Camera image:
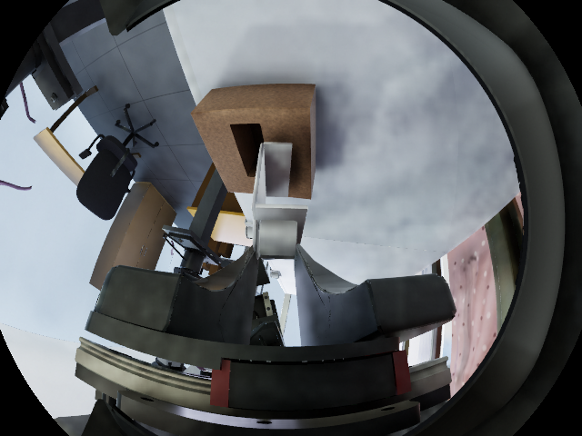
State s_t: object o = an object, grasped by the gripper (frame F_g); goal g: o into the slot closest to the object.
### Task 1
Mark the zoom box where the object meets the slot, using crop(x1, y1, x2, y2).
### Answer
crop(170, 80, 380, 290)
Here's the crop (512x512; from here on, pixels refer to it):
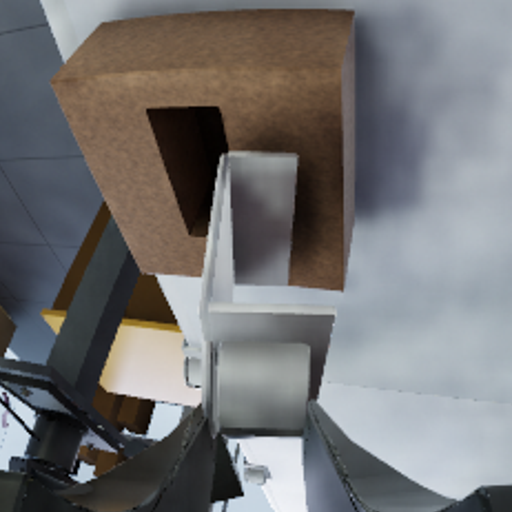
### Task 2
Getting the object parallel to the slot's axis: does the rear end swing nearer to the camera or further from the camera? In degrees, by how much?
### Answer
8° further
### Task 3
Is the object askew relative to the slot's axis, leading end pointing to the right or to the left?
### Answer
Left
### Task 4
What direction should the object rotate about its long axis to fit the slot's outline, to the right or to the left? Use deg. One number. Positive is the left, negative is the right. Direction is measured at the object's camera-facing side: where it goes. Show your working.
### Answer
Across its leading end, its midline runs from (224, 222) to (292, 224)
Matched to the slot, that would run from (224, 225) to (292, 221)
So it's rolled about 7° to the right
Final answer: 7
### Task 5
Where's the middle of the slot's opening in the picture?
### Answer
(201, 180)
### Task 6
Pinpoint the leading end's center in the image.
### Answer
(258, 223)
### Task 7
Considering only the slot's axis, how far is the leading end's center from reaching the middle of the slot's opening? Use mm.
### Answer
8.3 mm
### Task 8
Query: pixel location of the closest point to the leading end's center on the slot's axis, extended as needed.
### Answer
(194, 197)
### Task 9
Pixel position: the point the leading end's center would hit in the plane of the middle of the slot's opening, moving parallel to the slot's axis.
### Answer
(263, 205)
